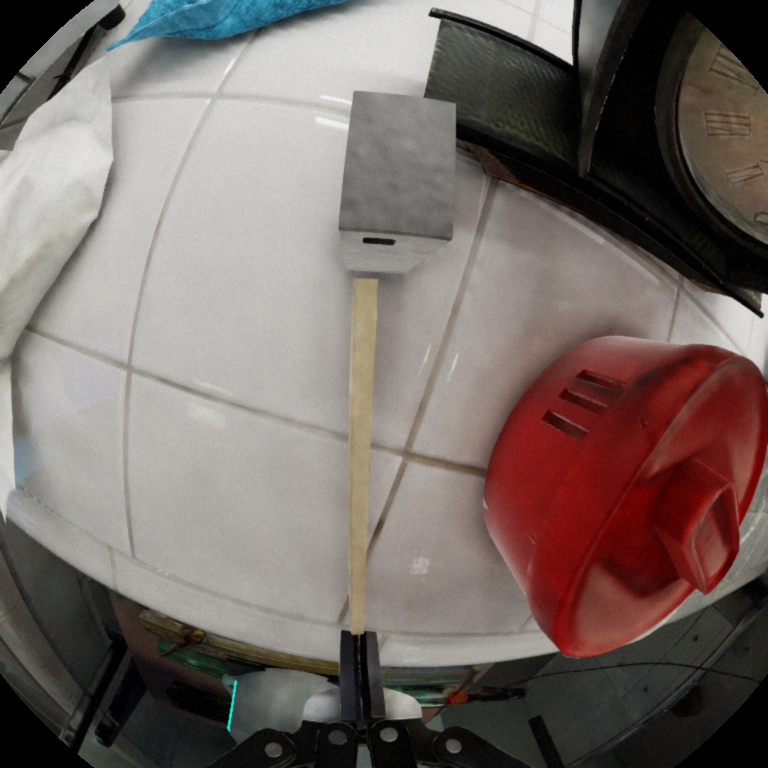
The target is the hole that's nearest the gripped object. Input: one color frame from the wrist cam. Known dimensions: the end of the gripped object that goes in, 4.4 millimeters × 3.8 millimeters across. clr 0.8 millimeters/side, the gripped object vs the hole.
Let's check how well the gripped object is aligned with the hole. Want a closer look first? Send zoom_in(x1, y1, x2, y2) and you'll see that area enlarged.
zoom_in(230, 200, 490, 460)
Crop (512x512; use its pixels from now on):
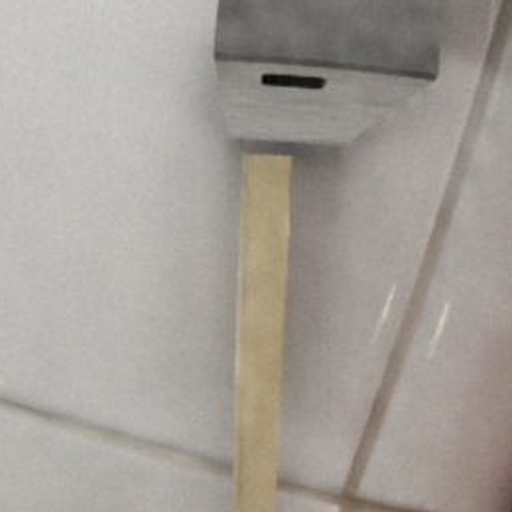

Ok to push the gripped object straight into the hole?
Not yet. Tilt the gripped object's tail end 7° toward the camera, pivoting on its leading end. Twist it 10° counterclockwise, as seen from its tail end. Move the gripped object 2.0 mm right and 2.5 mm toward the camera. Then guide it straight in.

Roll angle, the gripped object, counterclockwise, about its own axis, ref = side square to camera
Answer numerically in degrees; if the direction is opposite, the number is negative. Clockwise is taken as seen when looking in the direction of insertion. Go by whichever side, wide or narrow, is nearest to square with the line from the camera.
-12
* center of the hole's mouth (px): (293, 81)
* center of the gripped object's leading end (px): (267, 155)
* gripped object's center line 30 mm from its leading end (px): (256, 439)
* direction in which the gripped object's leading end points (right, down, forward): [0.06, -0.94, -0.33]
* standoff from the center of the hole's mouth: 6.9 mm
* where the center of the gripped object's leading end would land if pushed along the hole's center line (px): (272, 85)
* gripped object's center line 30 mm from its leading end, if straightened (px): (250, 453)
